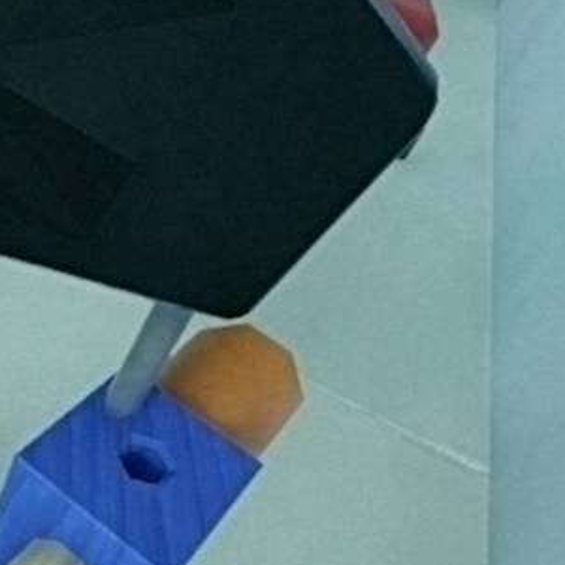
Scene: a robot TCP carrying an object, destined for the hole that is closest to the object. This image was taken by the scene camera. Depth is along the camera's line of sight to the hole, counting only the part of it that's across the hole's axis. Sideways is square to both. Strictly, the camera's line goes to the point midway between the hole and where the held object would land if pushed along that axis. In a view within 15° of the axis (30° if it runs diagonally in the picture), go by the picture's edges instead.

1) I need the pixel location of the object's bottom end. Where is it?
(114, 415)

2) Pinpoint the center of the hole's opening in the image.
(146, 459)

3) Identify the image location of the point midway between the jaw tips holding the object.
(313, 136)

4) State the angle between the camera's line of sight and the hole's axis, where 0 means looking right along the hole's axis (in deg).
45

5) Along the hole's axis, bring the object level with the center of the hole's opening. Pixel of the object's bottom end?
(111, 421)

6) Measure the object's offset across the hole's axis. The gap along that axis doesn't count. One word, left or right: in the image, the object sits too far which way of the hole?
left

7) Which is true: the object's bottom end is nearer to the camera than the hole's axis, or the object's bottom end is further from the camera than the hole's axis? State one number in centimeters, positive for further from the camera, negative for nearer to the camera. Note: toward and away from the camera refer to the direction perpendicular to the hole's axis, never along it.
+0.30

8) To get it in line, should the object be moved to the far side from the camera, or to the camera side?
To the camera side, 3.0 mm.

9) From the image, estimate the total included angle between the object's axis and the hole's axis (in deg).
2
